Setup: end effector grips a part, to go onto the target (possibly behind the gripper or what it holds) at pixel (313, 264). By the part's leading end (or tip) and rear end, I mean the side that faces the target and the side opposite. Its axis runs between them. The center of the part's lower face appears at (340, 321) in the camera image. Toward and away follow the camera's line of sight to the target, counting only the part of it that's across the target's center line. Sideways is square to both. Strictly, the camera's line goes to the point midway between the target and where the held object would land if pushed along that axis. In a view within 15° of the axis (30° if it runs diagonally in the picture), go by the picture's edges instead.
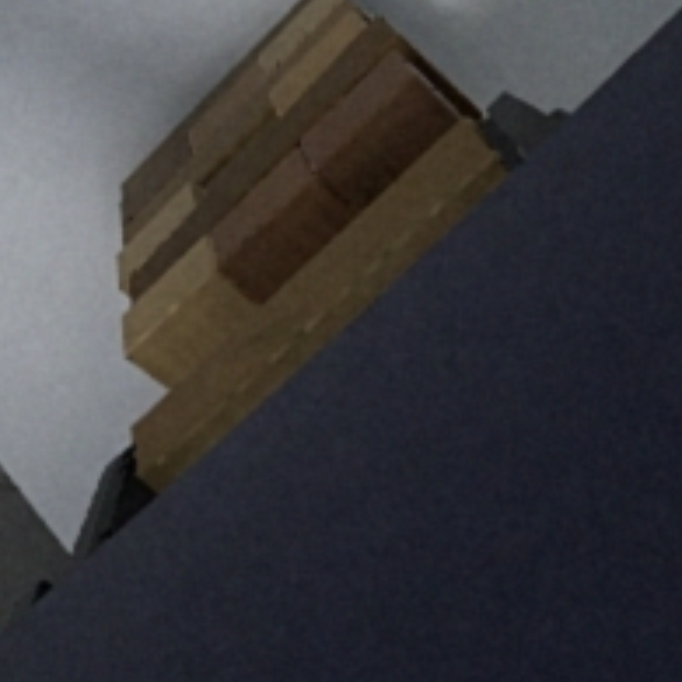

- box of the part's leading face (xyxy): [127, 112, 557, 498]
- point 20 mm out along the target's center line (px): (339, 328)
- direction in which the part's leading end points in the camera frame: [-0.13, -0.47, 0.87]
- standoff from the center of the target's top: 21 mm
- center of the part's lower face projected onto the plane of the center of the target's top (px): (313, 254)
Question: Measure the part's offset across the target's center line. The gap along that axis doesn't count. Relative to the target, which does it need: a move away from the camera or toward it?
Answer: away
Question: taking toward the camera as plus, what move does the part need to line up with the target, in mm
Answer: -2 mm
